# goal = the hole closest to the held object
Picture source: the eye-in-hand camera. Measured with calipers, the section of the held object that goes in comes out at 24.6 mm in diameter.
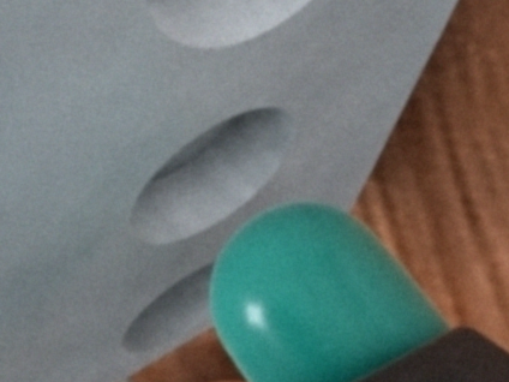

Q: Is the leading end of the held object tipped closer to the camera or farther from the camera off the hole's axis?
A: closer

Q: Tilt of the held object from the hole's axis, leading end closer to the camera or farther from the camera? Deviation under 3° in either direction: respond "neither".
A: closer

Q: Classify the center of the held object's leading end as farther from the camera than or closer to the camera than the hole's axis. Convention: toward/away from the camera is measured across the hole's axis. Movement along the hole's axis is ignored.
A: closer
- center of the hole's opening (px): (216, 179)
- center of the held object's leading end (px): (247, 222)
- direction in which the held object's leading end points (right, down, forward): [-0.62, -0.79, 0.01]
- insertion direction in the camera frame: [-0.61, -0.74, 0.27]
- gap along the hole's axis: 12.1 mm
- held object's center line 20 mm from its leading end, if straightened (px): (340, 341)
